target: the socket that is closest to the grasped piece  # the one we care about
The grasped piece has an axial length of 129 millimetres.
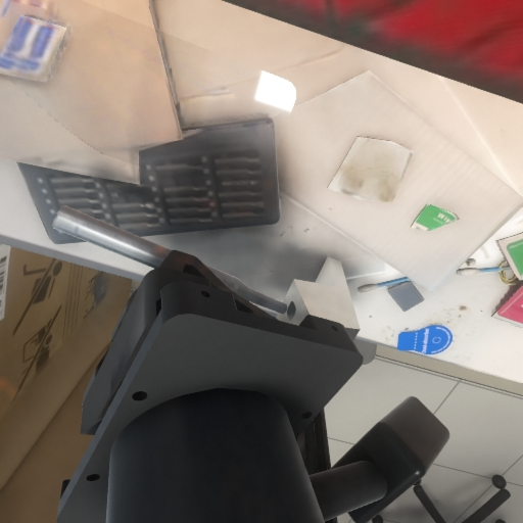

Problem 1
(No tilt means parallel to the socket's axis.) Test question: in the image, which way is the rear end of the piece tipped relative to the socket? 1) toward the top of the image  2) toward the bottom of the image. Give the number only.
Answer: 1
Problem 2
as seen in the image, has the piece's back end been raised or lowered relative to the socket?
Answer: it's been raised.
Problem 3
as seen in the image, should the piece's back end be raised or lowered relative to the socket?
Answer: it should be lowered.
